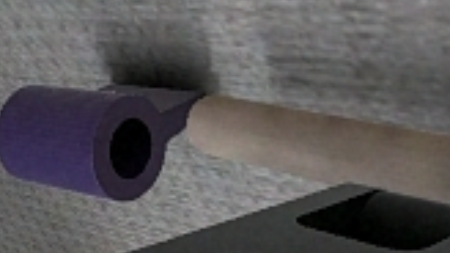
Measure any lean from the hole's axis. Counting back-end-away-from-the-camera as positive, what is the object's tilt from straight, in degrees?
-4 degrees

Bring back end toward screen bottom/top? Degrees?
Toward screen top, 3°

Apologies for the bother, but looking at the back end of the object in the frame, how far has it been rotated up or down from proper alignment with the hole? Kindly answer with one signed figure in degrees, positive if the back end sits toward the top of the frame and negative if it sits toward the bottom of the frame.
-3°

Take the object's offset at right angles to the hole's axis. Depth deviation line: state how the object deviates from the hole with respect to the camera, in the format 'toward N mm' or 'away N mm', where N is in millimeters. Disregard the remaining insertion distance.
away 2.5 mm

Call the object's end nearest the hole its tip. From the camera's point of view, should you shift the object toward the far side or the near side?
The near side

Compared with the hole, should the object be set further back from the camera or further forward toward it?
Further forward

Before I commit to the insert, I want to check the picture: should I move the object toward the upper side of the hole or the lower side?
Move it toward the lower side in the picture.
